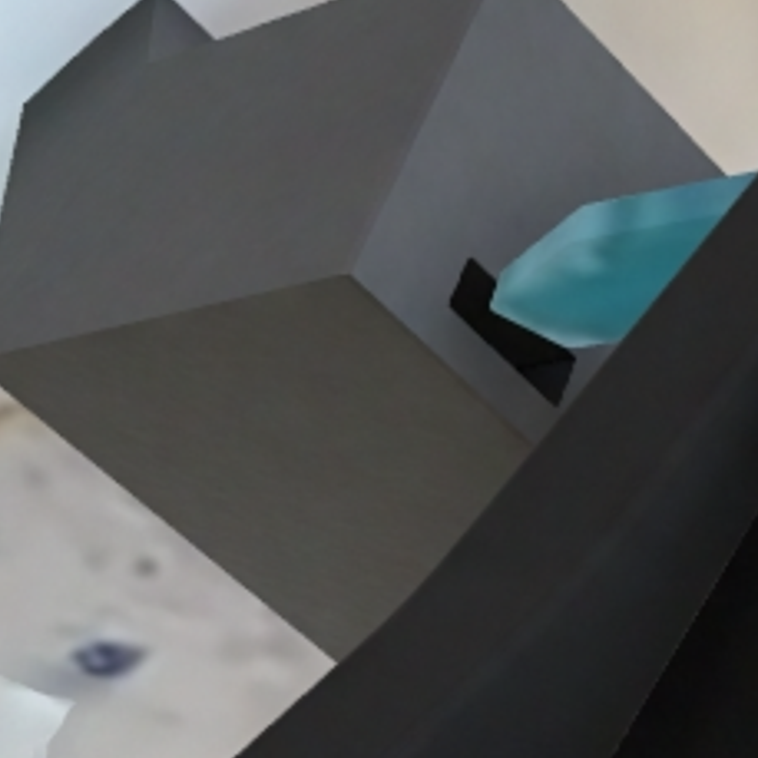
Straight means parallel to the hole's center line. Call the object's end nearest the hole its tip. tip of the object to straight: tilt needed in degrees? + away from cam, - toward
+11°

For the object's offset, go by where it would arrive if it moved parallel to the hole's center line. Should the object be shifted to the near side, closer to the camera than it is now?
No

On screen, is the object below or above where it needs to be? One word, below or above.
above

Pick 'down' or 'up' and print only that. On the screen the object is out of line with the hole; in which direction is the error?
up

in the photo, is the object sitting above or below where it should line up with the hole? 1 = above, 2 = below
1
